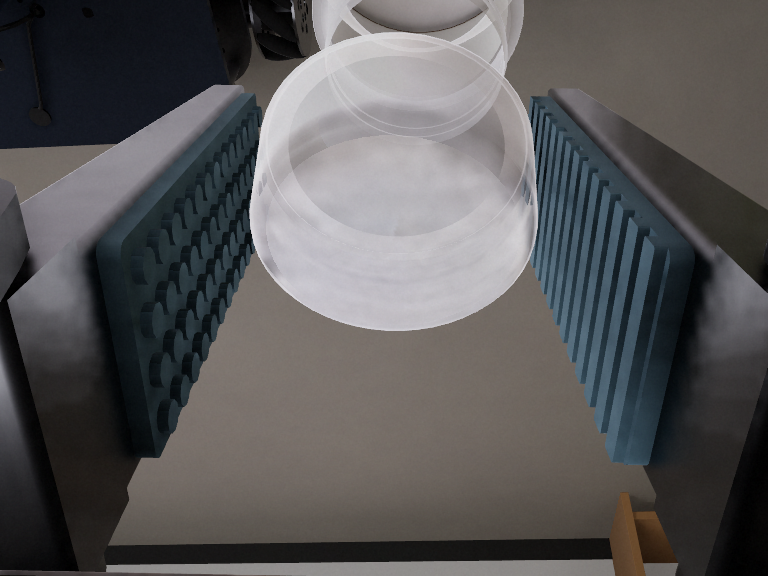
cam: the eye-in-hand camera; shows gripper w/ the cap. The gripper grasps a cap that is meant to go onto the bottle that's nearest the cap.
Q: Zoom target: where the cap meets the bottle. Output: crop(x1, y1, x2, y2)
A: crop(220, 0, 580, 360)
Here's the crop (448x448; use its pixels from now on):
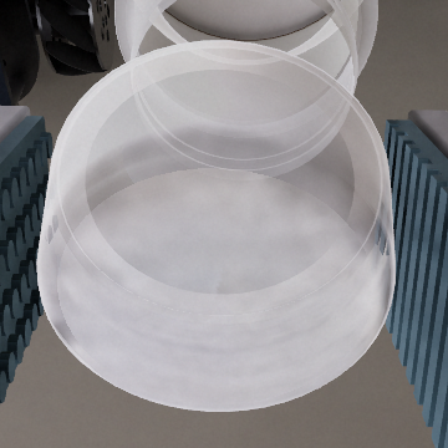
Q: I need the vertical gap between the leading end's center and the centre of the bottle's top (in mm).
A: 27.4 mm
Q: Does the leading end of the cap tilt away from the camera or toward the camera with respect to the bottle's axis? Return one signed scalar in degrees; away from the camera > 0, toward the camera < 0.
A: 1
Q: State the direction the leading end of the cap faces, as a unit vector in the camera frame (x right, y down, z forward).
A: [0.04, -0.72, 0.69]
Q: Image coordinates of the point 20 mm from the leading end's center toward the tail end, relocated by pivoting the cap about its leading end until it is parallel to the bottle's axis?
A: (213, 303)
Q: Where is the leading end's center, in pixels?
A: (219, 194)
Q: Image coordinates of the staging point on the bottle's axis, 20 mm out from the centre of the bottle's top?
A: (241, 157)
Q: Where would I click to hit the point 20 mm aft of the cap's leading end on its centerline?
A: (214, 300)
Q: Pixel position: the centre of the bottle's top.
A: (243, 78)
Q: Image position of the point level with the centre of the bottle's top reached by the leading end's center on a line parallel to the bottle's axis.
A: (224, 81)
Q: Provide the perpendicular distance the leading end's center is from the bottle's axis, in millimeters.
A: 2.8 mm
